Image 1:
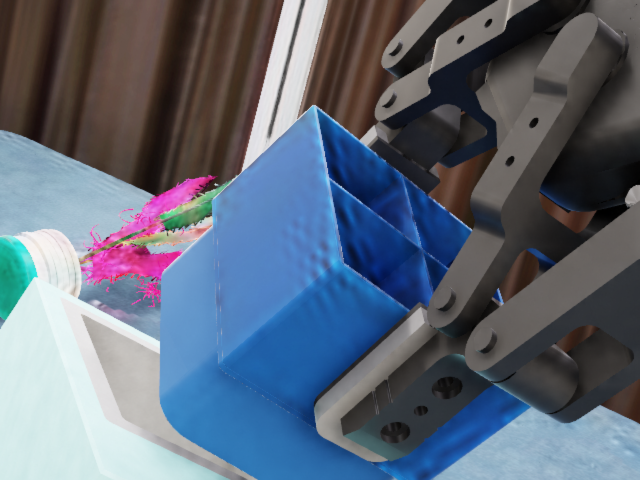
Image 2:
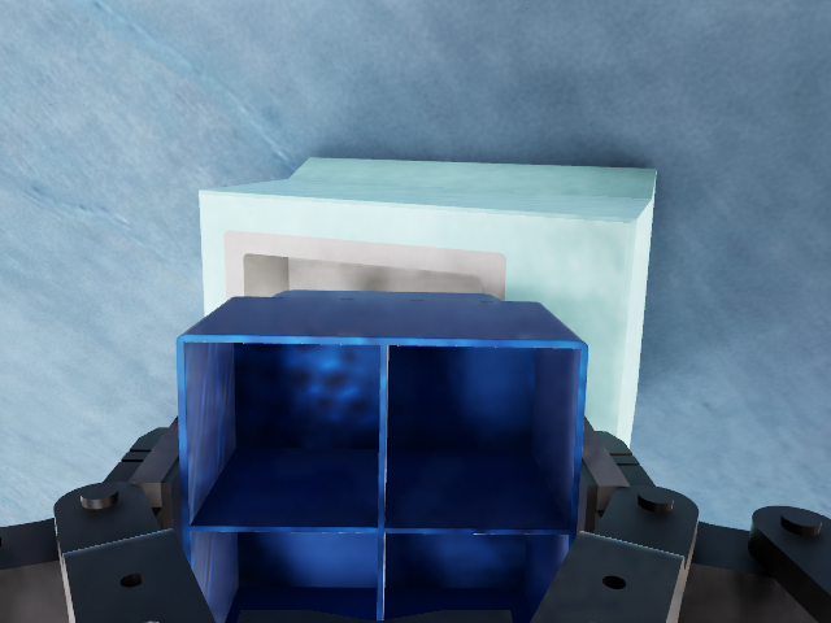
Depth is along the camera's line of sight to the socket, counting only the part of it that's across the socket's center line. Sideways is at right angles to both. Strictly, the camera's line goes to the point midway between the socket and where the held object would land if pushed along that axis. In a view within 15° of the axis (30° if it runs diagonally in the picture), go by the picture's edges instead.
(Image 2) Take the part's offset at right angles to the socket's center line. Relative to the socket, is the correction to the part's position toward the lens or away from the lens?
Away from the lens
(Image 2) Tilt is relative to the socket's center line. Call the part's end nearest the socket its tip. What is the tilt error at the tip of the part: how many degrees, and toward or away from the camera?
19° away from the camera
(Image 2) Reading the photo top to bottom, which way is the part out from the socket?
Toward the bottom
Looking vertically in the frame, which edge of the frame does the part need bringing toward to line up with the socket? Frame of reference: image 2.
The top edge
